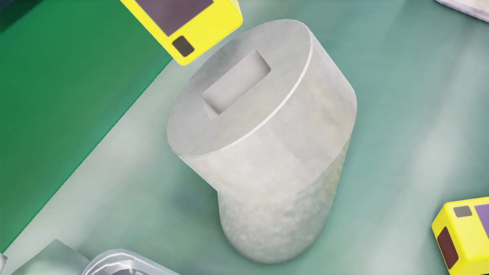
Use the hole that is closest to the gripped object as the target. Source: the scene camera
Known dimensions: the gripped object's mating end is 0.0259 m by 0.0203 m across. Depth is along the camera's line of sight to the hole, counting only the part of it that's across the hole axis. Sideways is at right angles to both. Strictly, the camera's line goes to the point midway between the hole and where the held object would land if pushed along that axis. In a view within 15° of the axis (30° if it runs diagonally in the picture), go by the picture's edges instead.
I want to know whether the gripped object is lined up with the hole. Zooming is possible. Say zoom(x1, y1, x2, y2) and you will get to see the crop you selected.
zoom(180, 0, 350, 170)
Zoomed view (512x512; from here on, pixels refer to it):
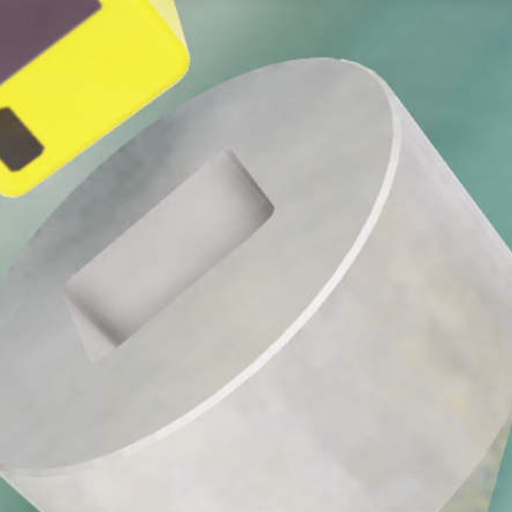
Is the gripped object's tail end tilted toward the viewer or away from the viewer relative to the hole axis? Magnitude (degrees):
1° away
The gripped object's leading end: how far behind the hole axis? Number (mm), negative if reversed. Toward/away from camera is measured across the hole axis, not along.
3.1
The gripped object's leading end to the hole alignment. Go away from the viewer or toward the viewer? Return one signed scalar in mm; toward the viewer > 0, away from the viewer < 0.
3.1
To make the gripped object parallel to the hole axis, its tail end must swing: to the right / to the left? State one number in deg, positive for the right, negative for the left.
-1
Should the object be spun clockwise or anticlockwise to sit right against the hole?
anticlockwise
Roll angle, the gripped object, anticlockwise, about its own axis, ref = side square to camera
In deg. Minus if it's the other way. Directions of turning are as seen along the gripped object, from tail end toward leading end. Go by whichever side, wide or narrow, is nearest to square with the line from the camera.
-12
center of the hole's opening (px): (162, 252)
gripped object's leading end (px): (97, 103)
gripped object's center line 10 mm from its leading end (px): (40, 36)
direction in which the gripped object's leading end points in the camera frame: [0.58, 0.63, 0.52]
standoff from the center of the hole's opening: 17.6 mm
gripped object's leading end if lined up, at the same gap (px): (66, 146)
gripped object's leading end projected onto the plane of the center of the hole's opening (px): (191, 210)
